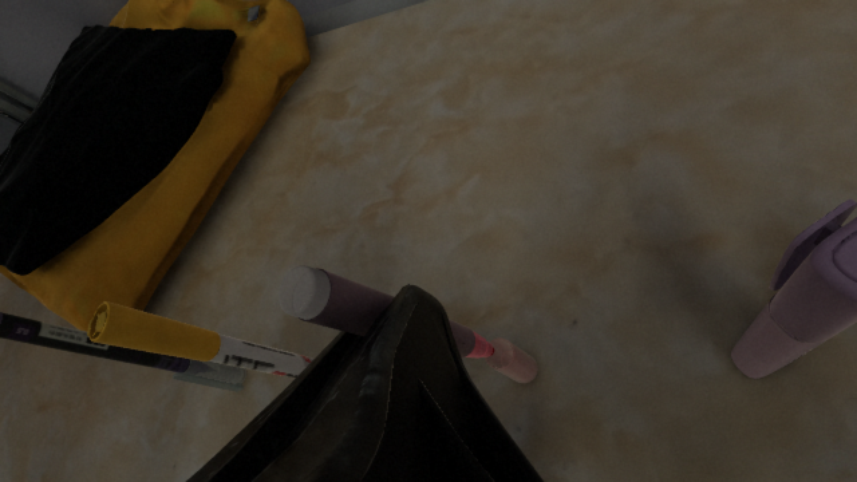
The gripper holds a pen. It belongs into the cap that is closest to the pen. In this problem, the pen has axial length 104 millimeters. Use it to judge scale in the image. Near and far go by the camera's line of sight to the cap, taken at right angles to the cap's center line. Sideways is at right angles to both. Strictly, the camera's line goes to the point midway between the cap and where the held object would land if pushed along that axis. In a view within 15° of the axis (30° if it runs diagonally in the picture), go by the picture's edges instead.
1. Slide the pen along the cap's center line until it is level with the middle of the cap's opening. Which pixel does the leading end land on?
[494, 353]
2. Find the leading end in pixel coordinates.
[491, 351]
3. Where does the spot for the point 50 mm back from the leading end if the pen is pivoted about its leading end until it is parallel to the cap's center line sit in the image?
[443, 322]
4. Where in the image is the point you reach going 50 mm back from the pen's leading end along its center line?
[426, 330]
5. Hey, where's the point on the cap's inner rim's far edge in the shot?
[488, 346]
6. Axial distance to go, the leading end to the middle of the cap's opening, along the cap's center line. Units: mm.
3.7 mm
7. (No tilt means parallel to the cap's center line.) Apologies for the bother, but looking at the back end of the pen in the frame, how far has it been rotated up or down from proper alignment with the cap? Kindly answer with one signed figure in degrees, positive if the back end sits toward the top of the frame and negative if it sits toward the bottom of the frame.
-6°
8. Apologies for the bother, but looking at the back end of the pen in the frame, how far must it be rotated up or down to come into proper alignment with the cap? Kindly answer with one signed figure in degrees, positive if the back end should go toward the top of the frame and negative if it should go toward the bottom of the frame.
+6°
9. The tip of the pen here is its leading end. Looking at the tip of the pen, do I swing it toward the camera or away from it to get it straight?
Away
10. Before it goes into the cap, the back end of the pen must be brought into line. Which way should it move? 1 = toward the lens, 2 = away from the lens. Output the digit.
1
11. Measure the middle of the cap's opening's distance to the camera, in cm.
19.3 cm
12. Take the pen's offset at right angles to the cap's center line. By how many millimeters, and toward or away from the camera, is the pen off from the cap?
1.9 mm away from the camera.
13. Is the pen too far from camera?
Yes
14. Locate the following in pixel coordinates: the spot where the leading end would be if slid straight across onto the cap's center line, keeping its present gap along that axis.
[496, 352]
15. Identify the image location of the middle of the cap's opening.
[499, 353]
